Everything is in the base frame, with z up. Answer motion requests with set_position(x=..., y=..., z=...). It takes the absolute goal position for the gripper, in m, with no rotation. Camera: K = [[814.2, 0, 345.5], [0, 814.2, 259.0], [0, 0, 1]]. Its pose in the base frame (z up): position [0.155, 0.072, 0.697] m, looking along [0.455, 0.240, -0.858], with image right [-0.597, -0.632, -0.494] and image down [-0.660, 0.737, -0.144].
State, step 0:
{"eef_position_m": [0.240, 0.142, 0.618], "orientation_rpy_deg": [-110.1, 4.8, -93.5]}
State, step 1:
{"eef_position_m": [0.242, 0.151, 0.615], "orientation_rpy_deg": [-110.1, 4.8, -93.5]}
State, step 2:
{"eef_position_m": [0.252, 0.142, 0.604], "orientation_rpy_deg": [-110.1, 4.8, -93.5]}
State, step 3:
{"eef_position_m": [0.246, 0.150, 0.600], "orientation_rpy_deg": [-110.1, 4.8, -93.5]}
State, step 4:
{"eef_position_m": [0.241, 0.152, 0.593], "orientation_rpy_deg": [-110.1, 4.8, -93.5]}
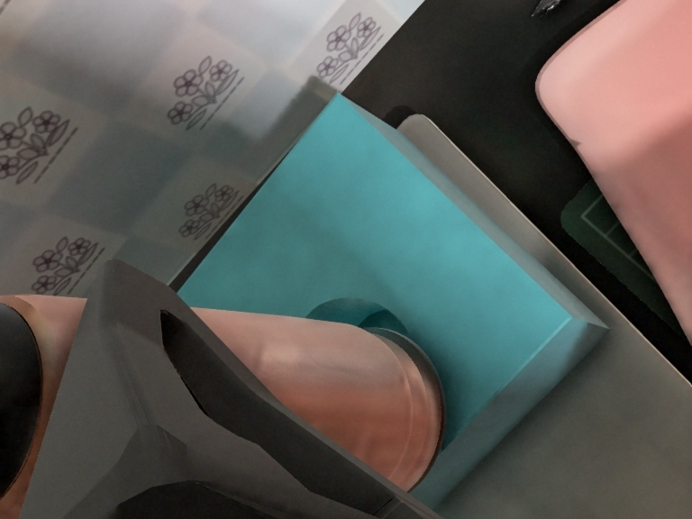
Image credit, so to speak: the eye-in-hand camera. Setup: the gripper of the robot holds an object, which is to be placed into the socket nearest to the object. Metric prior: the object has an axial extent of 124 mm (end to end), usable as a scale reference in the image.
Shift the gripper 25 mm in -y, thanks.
set_position(x=0.241, y=0.127, z=0.593)
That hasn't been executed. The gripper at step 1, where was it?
[0.242, 0.151, 0.615]
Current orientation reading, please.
[-110.1, 4.8, -93.5]
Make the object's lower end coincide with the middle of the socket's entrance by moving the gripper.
set_position(x=0.255, y=0.154, z=0.588)
